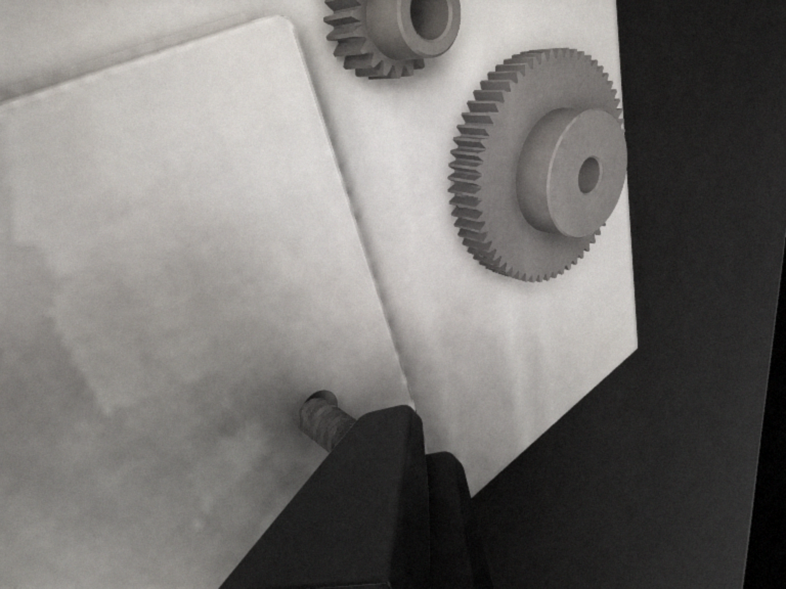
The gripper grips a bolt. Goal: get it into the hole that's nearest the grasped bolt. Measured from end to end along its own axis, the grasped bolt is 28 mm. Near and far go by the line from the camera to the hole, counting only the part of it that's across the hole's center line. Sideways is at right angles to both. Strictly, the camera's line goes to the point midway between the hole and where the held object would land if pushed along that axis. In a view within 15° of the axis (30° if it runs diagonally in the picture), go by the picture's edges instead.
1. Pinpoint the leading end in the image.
(313, 414)

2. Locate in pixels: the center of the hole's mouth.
(319, 410)

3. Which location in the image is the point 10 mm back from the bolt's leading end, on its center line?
(340, 434)

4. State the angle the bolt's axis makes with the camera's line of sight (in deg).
41.0

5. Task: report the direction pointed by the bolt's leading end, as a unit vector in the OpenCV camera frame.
[-0.63, -0.23, 0.74]

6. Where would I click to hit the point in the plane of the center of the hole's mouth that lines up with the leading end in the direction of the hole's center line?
(305, 408)

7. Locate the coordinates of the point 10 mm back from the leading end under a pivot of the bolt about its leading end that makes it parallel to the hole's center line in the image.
(338, 436)

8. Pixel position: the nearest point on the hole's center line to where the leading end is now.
(327, 416)

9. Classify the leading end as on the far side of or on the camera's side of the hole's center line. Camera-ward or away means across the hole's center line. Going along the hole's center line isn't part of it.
Camera's side

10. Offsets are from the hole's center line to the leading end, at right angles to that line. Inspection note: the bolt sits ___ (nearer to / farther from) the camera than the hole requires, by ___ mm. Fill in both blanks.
Nearer to, 3.3 mm

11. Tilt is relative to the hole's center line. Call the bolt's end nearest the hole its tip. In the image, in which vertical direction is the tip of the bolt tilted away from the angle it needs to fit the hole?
Down

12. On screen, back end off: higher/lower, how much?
Higher, 2.6°
